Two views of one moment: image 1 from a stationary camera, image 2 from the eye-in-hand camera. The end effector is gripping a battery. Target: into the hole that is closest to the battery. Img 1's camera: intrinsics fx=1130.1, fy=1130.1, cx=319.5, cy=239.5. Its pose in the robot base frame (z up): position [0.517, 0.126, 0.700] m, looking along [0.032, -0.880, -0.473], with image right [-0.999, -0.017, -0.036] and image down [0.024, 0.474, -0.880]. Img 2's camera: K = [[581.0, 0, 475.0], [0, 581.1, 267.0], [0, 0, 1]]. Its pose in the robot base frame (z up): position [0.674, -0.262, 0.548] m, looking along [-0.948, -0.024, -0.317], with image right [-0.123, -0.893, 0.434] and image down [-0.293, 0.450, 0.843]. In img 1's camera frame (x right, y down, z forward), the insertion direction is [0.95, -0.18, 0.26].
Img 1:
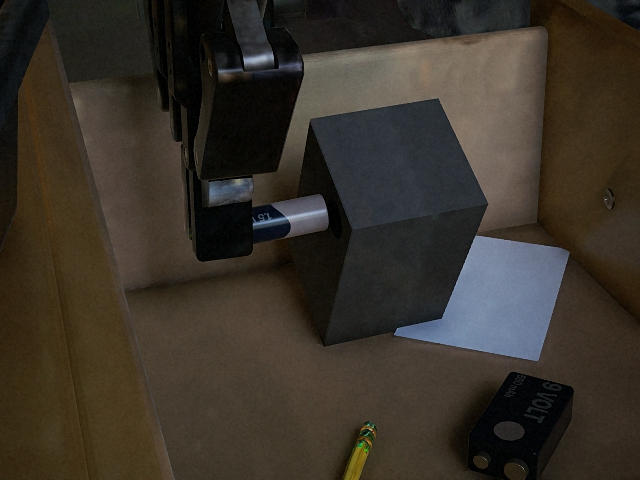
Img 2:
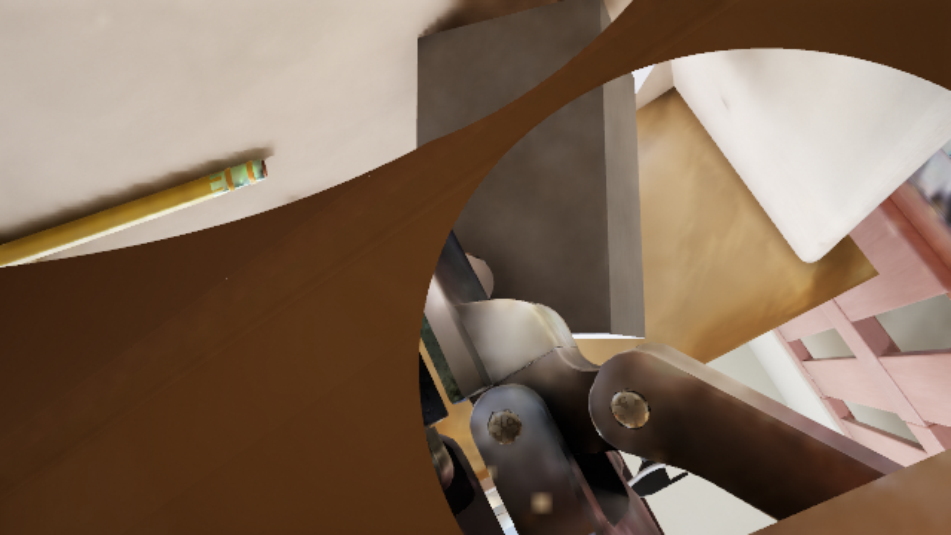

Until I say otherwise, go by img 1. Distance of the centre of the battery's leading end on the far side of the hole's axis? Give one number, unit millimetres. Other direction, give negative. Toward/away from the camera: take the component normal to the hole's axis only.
+1.2
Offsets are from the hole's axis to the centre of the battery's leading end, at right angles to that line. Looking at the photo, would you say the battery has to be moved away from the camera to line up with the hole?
No
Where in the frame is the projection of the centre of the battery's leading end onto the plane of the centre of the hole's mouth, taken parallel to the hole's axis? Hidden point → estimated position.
(332, 210)
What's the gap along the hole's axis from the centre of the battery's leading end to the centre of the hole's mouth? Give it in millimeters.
2.5 mm
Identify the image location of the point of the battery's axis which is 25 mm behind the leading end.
(263, 223)
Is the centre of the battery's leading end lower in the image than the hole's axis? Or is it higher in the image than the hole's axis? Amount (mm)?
Higher, 3.4 mm
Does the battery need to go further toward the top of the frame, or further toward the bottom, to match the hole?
Further toward the bottom
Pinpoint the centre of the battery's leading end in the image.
(326, 211)
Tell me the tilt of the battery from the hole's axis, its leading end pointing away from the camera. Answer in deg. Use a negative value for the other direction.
-1
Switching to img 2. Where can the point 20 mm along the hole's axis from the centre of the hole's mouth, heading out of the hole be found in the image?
(426, 274)
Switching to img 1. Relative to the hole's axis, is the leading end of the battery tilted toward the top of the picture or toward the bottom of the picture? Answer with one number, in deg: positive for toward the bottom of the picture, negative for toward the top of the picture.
-1
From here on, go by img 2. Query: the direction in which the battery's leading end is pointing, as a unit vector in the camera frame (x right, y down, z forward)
[0.42, 0.14, 0.90]
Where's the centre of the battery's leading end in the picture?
(471, 284)
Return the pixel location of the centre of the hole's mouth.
(463, 283)
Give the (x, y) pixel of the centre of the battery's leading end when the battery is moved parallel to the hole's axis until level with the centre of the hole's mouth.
(475, 285)
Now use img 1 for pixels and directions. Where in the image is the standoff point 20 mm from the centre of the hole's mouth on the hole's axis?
(284, 227)
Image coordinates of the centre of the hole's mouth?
(334, 218)
